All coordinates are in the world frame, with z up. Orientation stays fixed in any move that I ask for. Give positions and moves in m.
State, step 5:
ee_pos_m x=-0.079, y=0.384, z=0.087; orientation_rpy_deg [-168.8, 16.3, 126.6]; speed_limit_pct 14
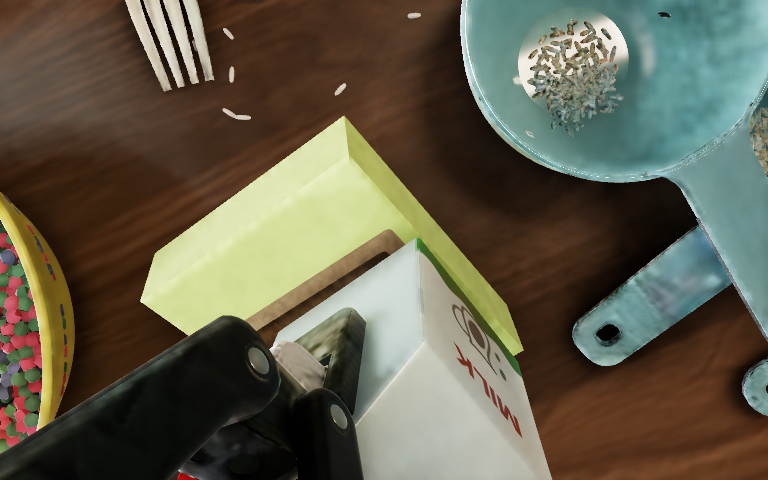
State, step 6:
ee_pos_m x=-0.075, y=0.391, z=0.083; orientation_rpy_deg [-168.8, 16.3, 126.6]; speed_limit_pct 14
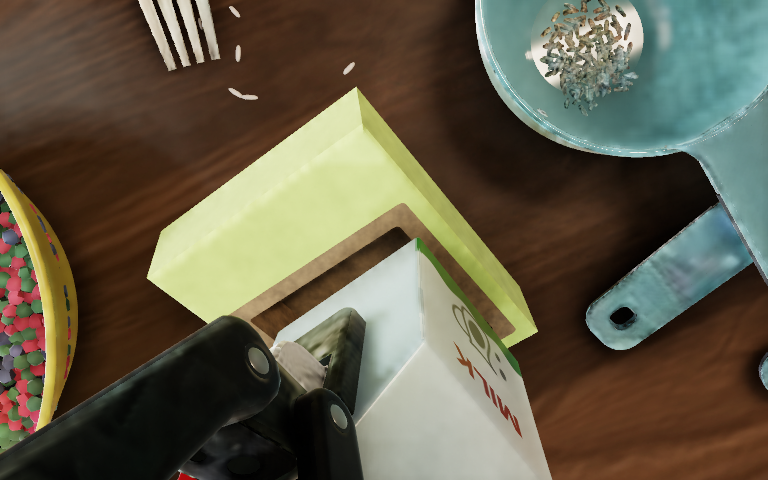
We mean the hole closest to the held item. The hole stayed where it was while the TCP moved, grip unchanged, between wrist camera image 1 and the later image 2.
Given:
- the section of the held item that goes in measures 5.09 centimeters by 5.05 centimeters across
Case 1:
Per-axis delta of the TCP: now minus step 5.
x=0.004, y=0.007, z=-0.004
